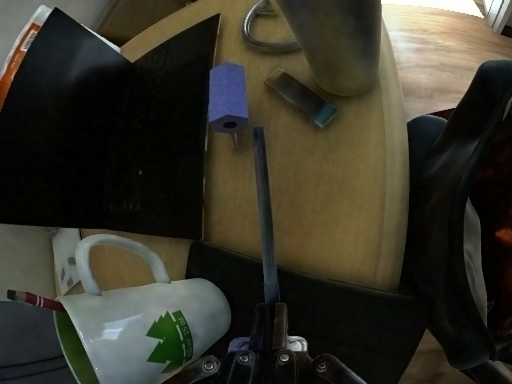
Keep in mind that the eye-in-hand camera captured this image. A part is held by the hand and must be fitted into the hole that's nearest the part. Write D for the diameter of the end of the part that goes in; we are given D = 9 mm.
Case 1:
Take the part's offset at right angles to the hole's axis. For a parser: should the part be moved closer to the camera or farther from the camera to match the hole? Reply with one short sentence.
It should be moved farther from the camera.
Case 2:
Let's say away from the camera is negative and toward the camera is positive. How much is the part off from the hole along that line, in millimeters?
+12 mm
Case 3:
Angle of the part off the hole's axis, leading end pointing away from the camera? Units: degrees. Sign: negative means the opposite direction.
+0.3
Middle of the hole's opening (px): (230, 125)
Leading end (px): (257, 127)
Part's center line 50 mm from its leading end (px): (263, 194)
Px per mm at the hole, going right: 1.2
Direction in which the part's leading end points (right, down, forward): [-0.08, -0.98, 0.18]
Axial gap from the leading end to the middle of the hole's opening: 11 mm
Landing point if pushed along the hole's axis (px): (256, 115)
